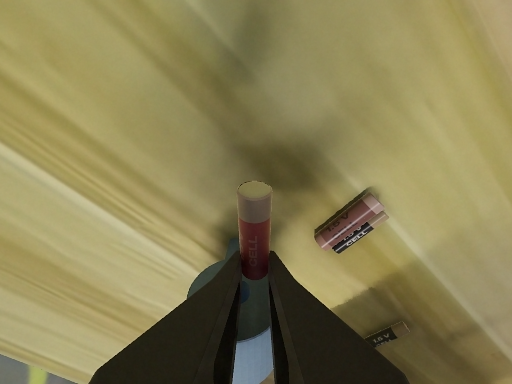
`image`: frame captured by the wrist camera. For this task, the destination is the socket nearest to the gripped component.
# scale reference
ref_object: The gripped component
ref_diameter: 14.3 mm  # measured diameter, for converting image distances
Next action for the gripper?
Tilt the gripped component's rear end 6 degrees away from the camera, pivoting on its leading end. Move the gripped component 10.8 mm left and 2.8 mm away from the camera. Then push it straight in.
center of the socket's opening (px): [235, 291]
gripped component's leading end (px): [254, 270]
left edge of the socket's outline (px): [220, 292]
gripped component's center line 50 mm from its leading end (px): [254, 189]
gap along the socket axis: 18.8 mm
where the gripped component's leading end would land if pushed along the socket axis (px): [255, 294]
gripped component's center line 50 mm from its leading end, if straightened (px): [254, 183]
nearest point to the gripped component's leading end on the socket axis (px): [234, 267]
